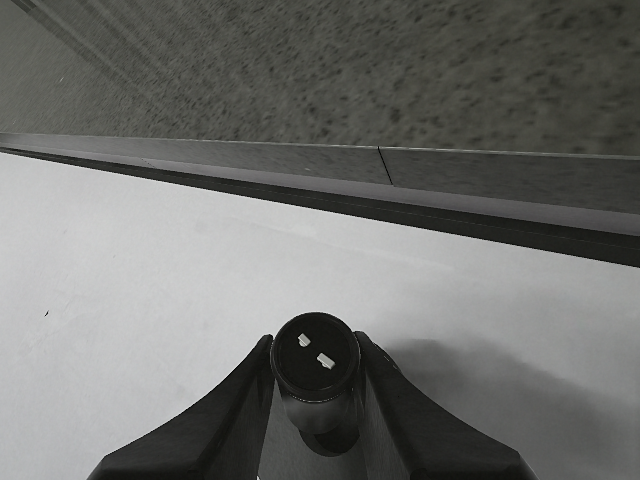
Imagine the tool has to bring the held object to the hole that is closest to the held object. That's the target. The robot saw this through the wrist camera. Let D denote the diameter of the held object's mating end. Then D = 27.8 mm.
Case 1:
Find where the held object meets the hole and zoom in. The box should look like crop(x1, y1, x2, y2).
crop(210, 300, 380, 470)
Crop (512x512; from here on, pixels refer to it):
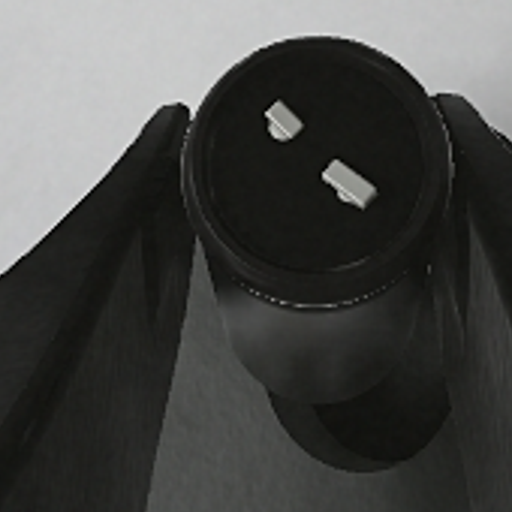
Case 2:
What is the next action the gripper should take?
Swing the held object's back end 11 degrees to the left and 11 degrees toward the bottom of the picture, pivoting on its leading end. Shift the held object 0.0050 m to the right and 0.0063 m toward the bottom of the picture. Then slide it straight in.
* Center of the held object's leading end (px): (319, 290)
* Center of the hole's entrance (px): (359, 343)
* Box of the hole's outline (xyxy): [260, 231, 461, 472]
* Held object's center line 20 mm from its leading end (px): (318, 236)
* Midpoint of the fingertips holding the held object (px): (319, 148)
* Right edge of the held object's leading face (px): (417, 294)
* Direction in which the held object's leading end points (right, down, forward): [0.00, 0.72, 0.69]
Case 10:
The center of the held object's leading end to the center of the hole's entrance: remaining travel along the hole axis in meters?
Hard to tell from nearly end-on: roughly 0.0000 to 0.0090 m. A side view would settle it.
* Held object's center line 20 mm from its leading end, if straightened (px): (287, 272)
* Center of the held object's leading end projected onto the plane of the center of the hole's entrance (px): (324, 293)
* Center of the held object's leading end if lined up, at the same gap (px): (355, 342)
